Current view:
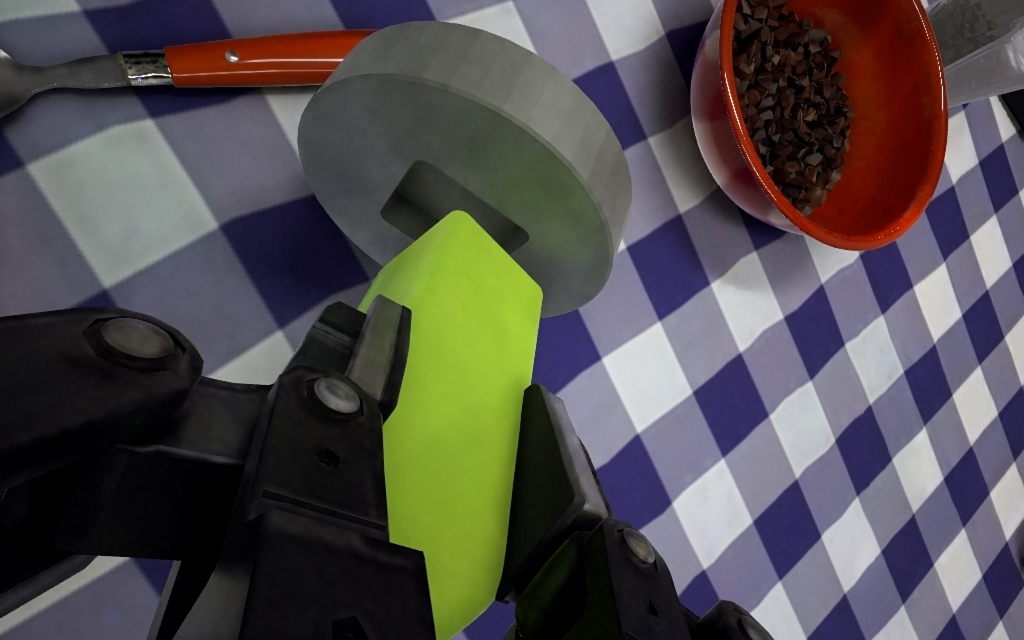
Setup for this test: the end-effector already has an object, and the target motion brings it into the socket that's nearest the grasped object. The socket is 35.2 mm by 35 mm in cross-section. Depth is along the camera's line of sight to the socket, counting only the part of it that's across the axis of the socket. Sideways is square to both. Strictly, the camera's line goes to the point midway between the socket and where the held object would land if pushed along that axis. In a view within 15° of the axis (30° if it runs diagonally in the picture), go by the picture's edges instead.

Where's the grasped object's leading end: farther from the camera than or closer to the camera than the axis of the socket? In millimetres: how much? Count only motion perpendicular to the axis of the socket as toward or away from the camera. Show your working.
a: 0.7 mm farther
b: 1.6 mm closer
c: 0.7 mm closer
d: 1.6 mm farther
Leading end at (462, 279), socket at (450, 225)
Gap along the axis ≈ 12.6 mm
Pushed straight in, it lands at (479, 244)
Its miss has a component of 3.1 px farther from the camera
Scale that way ≈ 1.98 px/mm
Offset = 3.1 / 1.98 = 1.6 mm
So: d

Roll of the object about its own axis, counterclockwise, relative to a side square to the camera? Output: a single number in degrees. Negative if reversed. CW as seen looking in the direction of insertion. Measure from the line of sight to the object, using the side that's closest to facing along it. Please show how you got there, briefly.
Across its leading end, its midline runs from (418, 238) to (502, 317)
Square to the camera, that would run from (404, 258) to (518, 299)
So it's rolled about 29° clockwise
So: -29

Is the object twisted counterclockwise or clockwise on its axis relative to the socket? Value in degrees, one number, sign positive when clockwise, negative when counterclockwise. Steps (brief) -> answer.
Across its leading end, its midline runs from (418, 238) to (502, 317)
Matched to the socket, that would run from (411, 245) to (510, 311)
So it's rolled about 11° clockwise
So: +11

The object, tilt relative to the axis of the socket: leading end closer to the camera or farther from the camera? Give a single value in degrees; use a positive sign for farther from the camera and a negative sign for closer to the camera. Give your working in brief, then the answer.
If it were straight, the object would be seen about 61° from end-on
It's seen about 37° from end-on
Its rear end leans 61 - 37 = 24° closer to the camera, so its leading end points farther from the camera
So: +24

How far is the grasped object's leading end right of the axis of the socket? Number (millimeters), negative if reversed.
+9.4

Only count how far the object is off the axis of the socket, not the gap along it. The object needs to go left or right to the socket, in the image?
Left

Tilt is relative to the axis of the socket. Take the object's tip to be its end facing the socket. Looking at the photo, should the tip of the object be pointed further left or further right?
It should be pointed further right.

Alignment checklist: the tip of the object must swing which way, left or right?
right

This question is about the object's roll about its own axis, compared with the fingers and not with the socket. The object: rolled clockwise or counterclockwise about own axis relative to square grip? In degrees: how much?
Clockwise, 13 deg
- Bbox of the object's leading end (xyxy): [379, 202, 546, 342]
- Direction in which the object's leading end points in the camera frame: [0.13, -0.62, 0.77]
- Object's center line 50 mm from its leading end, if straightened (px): (377, 452)
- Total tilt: 25 deg
